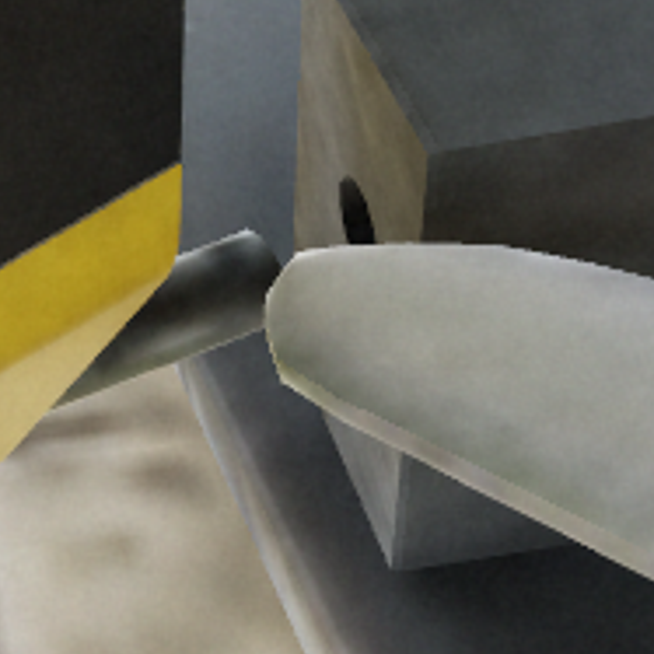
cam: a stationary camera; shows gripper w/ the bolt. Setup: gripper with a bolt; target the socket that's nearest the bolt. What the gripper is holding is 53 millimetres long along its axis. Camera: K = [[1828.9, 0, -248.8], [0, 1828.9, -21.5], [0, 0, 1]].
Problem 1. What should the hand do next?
Swing the bolt's tail end 11.0 degrees up in the image and 9.1 degrees away from the camera, pivoting on its leading end. Shift the bolt 2.0 mm up in the image and 1.7 mm towards the camera. Then slide it straight in.
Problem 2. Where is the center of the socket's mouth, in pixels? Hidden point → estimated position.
[358, 227]
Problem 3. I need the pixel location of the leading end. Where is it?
[266, 274]
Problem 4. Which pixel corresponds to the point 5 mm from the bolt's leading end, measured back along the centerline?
[197, 301]
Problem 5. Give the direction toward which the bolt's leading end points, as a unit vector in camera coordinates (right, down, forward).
[0.93, -0.32, 0.17]
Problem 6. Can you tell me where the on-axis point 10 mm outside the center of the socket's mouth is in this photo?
[202, 252]
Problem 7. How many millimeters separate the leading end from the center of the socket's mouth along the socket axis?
6.0 mm
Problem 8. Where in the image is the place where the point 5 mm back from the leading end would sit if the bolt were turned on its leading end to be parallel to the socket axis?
[189, 287]
